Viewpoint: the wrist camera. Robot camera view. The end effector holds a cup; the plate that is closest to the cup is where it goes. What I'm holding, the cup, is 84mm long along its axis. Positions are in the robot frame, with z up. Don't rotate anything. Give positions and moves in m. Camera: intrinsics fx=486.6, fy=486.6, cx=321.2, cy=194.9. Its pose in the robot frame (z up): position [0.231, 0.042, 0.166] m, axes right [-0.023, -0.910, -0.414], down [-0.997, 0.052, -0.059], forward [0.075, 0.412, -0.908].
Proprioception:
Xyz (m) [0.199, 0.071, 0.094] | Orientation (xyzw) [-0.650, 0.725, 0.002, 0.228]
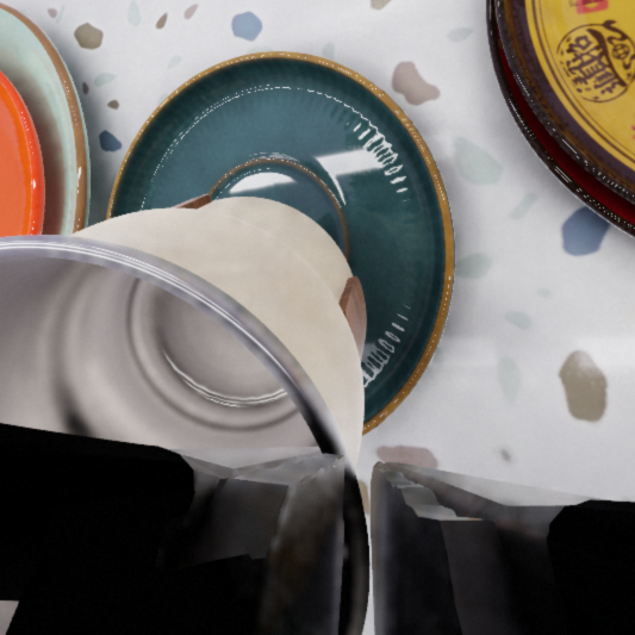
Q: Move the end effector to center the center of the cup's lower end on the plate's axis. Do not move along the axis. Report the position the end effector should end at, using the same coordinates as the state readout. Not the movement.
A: [0.214, 0.086, 0.094]
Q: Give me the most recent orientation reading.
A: [-0.650, 0.725, 0.002, 0.228]
